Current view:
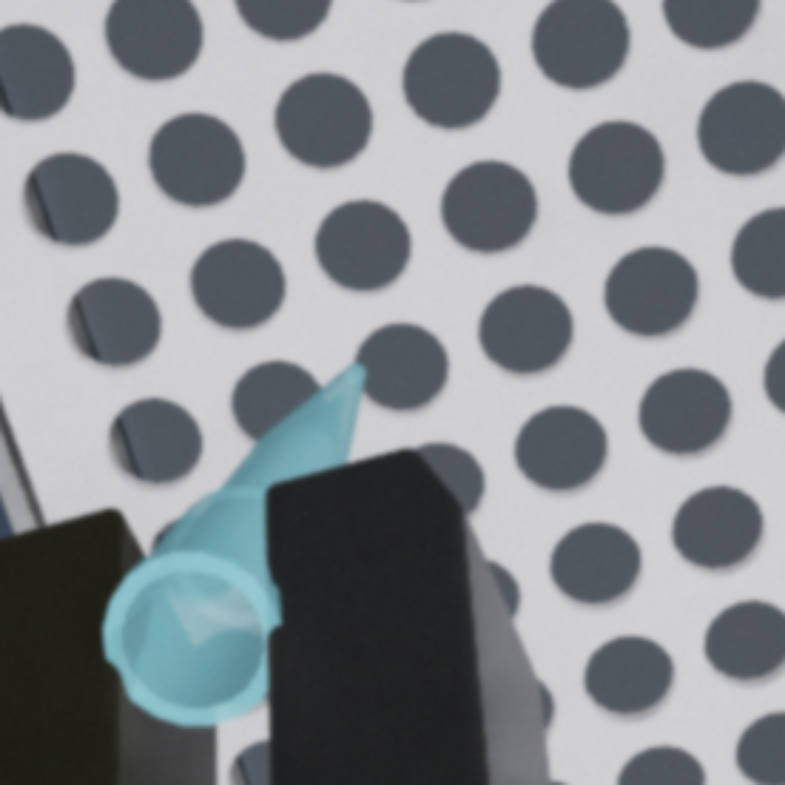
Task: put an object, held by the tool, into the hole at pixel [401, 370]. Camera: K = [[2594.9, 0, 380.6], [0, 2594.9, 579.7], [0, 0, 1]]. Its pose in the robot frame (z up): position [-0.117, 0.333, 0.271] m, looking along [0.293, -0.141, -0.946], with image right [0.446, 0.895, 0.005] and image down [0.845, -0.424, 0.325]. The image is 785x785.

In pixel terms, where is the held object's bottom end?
[355, 373]
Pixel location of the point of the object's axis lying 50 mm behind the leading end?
[251, 539]
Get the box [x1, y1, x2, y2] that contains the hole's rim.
[354, 324, 449, 416]
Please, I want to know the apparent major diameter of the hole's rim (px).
95 px
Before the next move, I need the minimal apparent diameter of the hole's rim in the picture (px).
92 px
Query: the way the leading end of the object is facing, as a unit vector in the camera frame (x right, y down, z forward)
[0.11, -0.27, 0.96]
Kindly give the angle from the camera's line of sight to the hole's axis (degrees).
14°
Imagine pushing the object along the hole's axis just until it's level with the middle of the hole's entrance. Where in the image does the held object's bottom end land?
[356, 337]
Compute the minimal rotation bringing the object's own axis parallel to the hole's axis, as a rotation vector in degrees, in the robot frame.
[-5, 6, 0]
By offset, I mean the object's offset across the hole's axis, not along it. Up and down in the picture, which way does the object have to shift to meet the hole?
Down
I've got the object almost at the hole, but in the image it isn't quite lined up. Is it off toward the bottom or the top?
top
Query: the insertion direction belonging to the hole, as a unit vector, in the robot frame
[0.00, 0.00, -1.00]
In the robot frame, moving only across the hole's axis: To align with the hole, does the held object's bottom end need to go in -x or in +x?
+x
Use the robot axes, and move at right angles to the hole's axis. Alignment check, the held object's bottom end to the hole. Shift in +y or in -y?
+y
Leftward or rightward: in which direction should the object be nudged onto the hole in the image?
Rightward
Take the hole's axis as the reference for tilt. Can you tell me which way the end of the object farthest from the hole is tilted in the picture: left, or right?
Left
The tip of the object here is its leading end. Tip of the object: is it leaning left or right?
Right.
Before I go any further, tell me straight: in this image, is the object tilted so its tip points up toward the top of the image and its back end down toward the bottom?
No
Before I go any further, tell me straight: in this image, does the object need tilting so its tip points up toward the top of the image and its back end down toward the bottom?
Yes
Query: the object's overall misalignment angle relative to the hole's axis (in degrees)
7°
